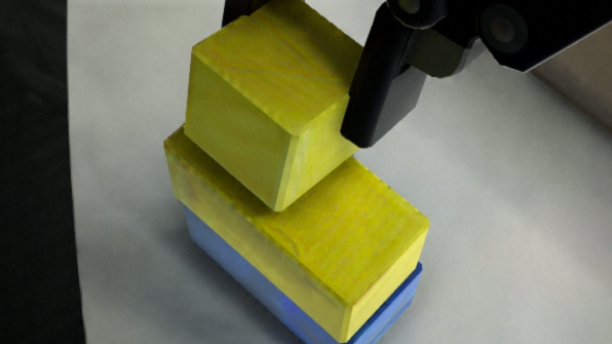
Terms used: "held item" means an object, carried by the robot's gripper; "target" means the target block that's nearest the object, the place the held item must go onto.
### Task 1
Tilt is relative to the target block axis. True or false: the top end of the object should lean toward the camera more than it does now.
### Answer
True

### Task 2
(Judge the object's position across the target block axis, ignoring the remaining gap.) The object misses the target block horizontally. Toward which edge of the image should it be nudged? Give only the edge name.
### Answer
right

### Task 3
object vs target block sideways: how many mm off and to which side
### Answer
4.8 mm, left

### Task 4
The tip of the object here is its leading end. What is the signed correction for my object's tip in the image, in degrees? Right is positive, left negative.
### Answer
8°

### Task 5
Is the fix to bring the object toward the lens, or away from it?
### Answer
Toward the lens, 7.6 mm.

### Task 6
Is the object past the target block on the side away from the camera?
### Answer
Yes

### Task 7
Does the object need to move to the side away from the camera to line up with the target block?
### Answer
No

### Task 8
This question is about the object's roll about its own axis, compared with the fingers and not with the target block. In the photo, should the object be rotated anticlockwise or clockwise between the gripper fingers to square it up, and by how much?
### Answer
It should be rotated 2° anticlockwise between the fingers.

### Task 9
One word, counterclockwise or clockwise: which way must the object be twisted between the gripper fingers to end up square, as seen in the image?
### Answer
counterclockwise

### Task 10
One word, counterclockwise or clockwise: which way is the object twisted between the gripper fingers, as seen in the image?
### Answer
clockwise
